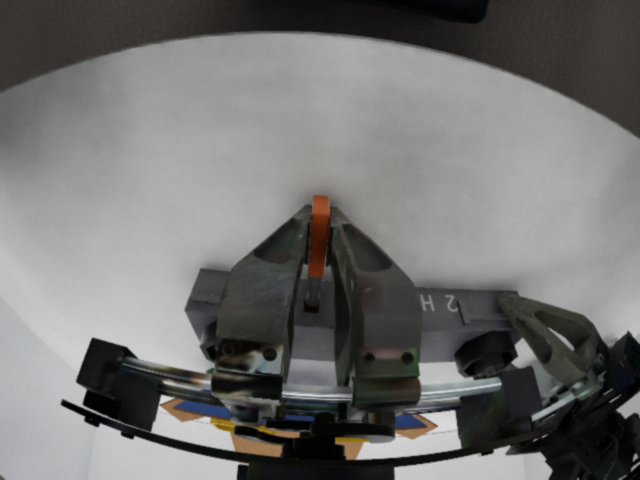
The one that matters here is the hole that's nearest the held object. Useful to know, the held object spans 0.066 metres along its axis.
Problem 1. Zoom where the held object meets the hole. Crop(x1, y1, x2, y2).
crop(250, 250, 350, 350)
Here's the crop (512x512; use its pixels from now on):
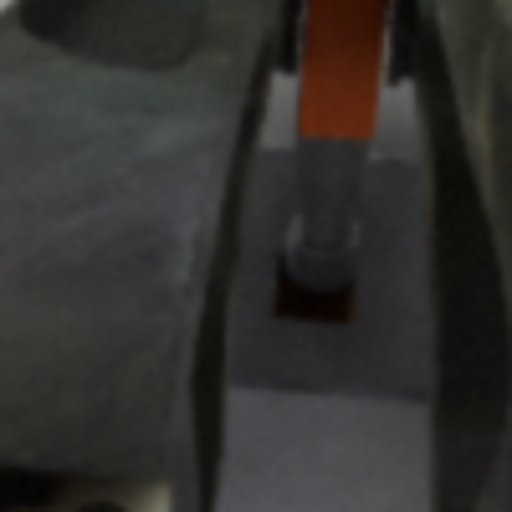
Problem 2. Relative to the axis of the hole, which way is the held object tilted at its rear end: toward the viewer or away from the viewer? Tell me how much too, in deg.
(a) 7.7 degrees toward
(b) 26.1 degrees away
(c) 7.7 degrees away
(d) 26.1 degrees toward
c
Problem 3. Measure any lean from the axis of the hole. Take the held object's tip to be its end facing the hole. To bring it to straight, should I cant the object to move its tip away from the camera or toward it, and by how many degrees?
Tip away from the camera, 7.7°
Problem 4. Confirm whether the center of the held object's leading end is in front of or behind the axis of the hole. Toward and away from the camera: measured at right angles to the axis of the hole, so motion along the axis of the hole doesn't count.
Behind
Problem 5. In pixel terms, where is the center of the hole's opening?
[315, 288]
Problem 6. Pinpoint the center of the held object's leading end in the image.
[321, 269]
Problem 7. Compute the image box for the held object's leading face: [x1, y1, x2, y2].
[286, 245, 355, 294]
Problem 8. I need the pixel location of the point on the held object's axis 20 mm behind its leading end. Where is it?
[331, 142]
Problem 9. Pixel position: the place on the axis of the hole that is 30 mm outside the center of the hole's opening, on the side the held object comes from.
[335, 118]
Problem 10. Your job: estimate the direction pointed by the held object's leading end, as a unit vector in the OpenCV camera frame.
[-0.07, 0.83, 0.55]
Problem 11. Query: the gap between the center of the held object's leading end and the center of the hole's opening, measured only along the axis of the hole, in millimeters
1 mm
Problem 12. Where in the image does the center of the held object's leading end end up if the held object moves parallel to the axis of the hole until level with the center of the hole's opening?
[320, 276]
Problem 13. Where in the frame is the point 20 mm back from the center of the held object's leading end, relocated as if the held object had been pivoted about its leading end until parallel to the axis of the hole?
[334, 160]
